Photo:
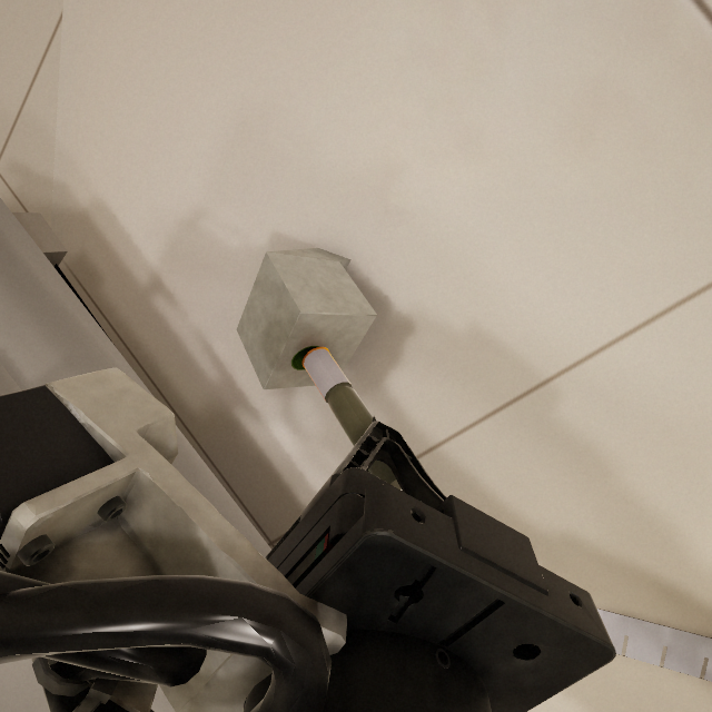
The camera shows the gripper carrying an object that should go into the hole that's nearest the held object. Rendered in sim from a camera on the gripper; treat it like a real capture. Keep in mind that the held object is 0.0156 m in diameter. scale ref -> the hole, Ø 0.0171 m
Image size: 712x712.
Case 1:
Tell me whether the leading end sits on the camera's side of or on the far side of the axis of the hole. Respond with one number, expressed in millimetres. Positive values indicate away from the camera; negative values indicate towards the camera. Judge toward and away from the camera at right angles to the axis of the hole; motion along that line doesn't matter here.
-1.7
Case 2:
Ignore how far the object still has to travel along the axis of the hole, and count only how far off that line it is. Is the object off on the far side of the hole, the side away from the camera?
No
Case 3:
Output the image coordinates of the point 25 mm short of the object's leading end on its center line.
(337, 392)
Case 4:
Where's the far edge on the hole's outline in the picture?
(312, 366)
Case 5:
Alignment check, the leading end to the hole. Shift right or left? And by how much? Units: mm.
3.7 mm left
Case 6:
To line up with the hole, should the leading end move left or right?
Left
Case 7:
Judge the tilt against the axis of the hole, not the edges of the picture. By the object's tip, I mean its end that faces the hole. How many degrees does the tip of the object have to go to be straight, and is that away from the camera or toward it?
4°, toward the camera
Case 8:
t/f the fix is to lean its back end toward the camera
false
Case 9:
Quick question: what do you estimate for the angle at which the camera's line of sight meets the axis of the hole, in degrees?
55
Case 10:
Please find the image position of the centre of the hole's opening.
(307, 358)
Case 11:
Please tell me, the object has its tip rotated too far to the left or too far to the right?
Too far to the left.
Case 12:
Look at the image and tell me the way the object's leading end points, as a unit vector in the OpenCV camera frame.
[-0.48, -0.65, 0.59]
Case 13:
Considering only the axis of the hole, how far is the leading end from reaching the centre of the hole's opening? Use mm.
3.9 mm
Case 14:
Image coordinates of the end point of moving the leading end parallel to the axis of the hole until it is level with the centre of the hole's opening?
(313, 353)
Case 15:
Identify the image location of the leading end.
(316, 358)
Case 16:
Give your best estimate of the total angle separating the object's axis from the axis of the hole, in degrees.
5
